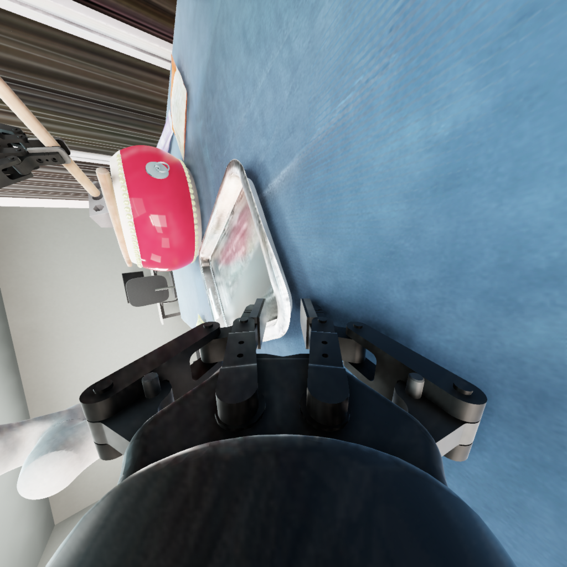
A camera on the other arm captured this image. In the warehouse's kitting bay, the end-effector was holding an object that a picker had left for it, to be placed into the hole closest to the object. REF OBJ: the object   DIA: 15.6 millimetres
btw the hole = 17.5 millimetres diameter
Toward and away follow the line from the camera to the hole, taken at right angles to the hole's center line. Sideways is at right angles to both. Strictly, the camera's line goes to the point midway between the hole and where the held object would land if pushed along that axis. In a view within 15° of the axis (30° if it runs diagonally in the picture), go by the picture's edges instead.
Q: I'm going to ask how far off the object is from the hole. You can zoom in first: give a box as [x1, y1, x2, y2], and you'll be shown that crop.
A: [30, 130, 130, 230]
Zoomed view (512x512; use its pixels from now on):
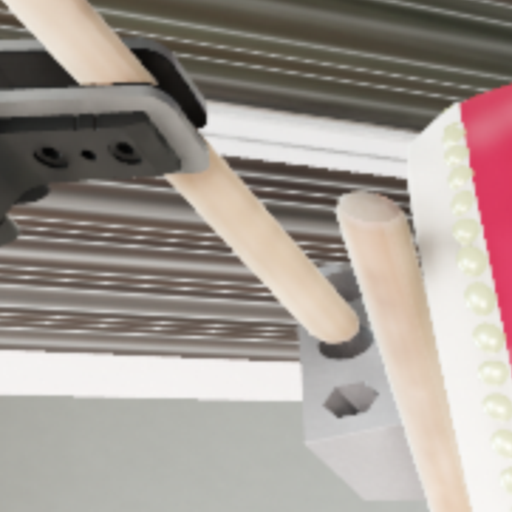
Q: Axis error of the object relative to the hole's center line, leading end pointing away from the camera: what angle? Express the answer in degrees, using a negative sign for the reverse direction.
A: -1
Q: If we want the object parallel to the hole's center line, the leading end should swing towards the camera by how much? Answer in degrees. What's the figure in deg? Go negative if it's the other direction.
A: -1
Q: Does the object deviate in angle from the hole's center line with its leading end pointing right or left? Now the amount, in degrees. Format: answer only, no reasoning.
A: 0 degrees
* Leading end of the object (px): (342, 334)
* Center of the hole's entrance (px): (346, 342)
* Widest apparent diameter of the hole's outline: 56 px
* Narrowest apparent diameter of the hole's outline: 34 px
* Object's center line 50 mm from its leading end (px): (226, 203)
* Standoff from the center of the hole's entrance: 1.2 mm
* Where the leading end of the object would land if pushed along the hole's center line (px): (345, 336)
